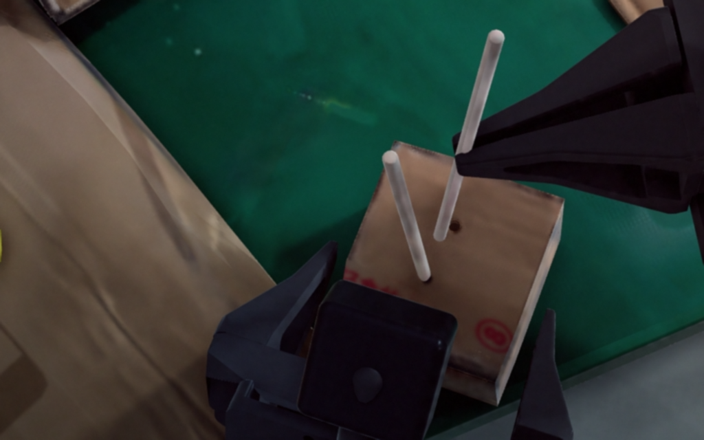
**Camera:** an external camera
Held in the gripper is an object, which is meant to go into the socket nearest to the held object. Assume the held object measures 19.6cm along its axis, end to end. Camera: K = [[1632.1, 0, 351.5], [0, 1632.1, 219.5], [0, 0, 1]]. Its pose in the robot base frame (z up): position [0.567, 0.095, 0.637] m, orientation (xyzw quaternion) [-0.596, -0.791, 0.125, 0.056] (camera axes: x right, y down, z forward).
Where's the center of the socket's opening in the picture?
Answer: [454, 225]
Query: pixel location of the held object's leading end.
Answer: [439, 236]
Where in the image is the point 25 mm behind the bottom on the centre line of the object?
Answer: [444, 217]
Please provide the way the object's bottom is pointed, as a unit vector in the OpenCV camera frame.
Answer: [-0.03, 0.28, 0.96]
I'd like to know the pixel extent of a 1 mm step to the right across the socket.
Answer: 2.6
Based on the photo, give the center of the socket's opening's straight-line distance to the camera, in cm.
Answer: 63.5 cm
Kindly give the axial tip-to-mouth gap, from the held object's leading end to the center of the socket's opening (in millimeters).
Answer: 11 mm
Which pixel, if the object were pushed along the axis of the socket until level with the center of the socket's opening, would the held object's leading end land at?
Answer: [439, 243]
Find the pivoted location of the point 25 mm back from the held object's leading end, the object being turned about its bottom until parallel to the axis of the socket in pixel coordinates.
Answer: [438, 218]
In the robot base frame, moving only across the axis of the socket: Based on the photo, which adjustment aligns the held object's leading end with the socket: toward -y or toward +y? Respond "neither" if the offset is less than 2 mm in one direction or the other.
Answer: +y
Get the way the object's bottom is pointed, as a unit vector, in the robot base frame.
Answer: [0.04, -0.08, -1.00]
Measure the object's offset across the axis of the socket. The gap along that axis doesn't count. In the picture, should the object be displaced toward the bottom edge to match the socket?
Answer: No
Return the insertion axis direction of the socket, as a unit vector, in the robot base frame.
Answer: [0.00, 0.00, -1.00]
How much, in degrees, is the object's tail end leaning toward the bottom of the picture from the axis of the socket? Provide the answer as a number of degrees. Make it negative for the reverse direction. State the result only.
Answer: -1
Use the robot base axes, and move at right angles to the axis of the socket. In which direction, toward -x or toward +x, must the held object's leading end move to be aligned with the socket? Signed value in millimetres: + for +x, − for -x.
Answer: -8
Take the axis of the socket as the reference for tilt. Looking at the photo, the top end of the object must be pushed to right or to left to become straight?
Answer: left
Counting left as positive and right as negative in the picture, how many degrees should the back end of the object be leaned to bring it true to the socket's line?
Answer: 5°
